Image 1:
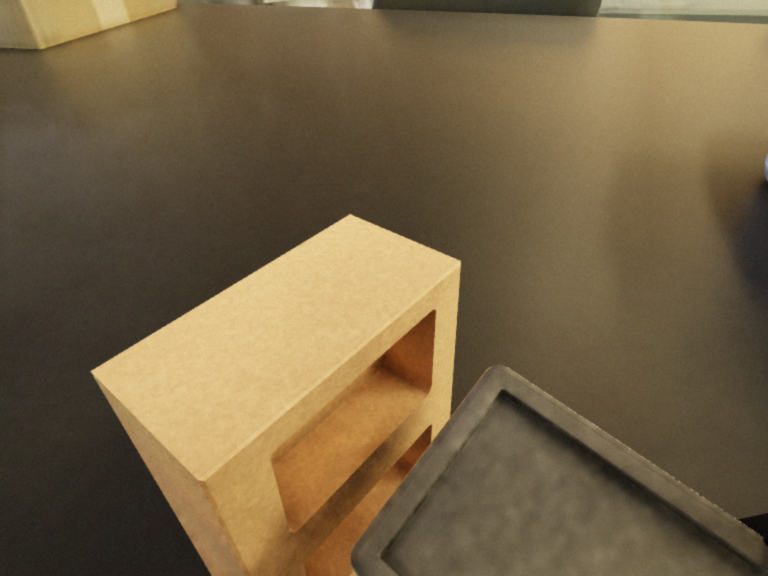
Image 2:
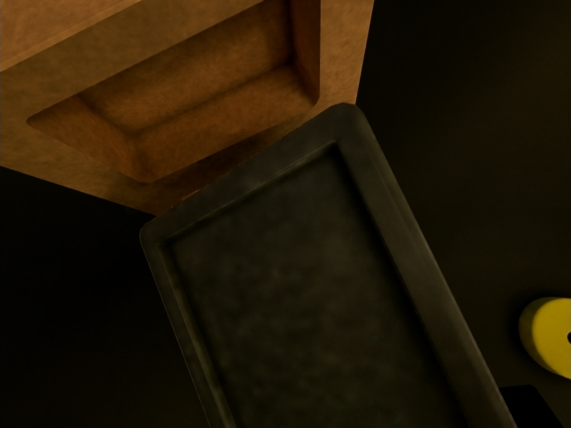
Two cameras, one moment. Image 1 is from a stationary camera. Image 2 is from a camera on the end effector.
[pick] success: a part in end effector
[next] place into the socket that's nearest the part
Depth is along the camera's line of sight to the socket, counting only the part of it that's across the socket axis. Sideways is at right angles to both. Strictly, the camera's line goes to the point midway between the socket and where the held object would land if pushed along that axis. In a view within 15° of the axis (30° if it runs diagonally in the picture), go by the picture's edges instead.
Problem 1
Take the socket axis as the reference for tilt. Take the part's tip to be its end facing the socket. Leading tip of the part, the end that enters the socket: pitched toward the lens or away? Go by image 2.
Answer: Toward the lens

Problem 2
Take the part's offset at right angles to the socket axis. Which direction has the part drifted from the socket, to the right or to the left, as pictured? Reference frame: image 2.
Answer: It has drifted to the right.

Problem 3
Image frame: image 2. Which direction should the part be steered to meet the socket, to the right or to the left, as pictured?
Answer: It should be steered to the left.

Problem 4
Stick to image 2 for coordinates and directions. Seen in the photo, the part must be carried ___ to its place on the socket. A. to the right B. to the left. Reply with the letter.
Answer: B

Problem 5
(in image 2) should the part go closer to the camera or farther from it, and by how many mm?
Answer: closer to the camera, 8 mm

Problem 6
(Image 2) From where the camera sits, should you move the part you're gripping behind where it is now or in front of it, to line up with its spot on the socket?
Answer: In front

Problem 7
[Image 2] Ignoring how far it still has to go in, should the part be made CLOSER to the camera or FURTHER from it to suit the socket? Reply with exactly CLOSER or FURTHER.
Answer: CLOSER
